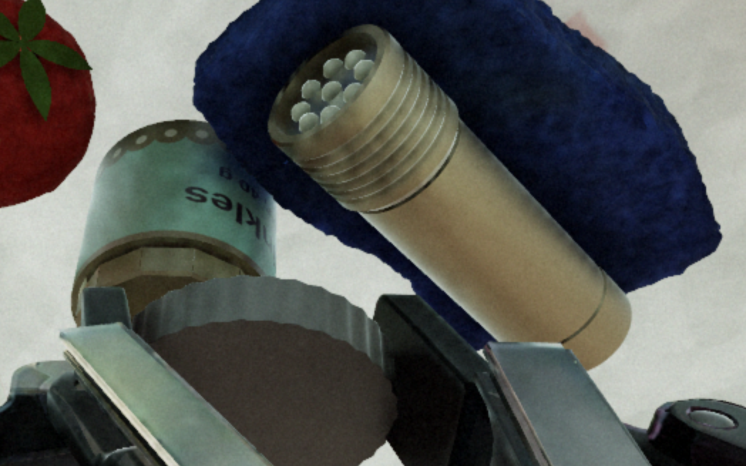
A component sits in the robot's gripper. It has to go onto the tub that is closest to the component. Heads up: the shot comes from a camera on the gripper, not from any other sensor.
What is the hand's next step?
Move the component 17 mm left and 27 mm farther from the camera. Then push it straight on.
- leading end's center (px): [249, 371]
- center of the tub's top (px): [168, 338]
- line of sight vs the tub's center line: 49°
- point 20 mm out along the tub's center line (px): [160, 408]
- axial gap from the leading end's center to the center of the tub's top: 30 mm
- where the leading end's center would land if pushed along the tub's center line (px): [254, 256]
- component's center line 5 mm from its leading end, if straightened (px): [248, 393]
